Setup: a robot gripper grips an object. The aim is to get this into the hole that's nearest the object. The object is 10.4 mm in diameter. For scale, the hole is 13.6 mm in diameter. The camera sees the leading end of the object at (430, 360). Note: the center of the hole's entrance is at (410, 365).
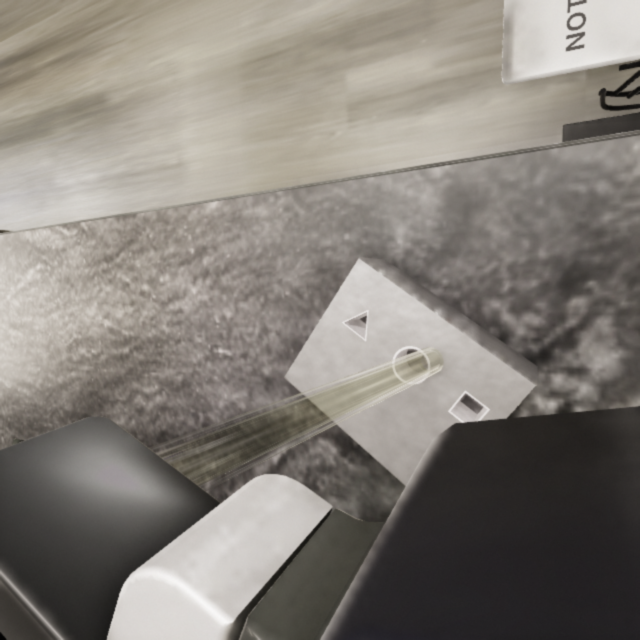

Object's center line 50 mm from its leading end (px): (368, 387)
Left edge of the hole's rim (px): (394, 363)
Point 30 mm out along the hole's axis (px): (387, 381)
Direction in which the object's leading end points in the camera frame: [0.58, -0.08, 0.81]
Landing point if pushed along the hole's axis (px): (431, 359)

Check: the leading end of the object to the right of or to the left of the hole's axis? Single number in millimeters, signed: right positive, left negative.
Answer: 8

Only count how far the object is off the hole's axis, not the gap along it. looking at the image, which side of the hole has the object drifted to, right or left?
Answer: right

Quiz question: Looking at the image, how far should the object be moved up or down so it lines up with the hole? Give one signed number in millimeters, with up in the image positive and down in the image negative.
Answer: -3 mm

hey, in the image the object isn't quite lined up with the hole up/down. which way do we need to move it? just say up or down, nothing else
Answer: down

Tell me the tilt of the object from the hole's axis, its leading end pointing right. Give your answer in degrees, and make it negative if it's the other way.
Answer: 8

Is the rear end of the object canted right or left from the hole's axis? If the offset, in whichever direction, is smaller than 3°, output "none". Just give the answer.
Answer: Left
